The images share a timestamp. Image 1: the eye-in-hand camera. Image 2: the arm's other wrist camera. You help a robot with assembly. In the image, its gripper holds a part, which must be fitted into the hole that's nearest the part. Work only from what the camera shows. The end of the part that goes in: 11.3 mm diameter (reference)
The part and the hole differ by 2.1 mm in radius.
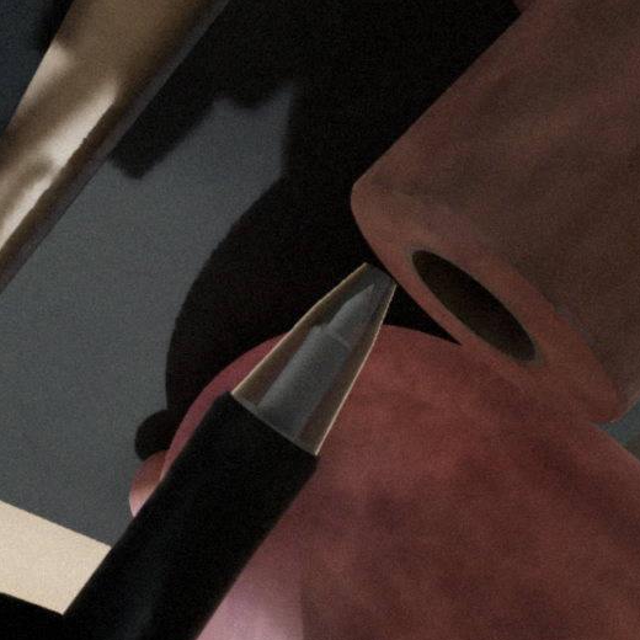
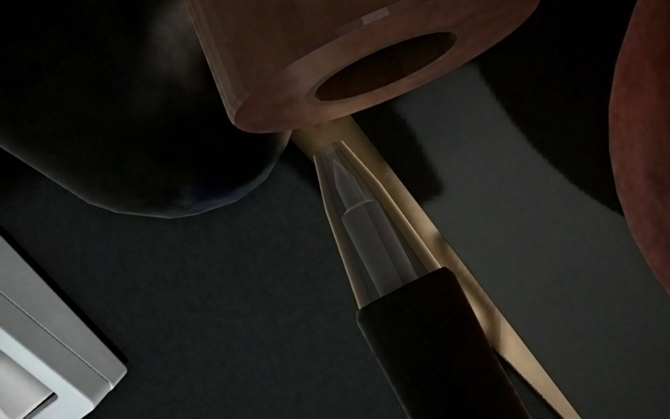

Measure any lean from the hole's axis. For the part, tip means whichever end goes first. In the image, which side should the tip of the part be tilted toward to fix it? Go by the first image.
Right
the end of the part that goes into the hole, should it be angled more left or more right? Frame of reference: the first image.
right
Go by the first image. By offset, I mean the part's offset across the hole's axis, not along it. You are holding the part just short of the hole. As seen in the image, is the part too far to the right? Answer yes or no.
No
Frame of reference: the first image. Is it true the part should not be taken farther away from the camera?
No
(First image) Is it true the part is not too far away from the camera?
Yes
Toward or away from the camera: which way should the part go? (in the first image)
Away from the camera
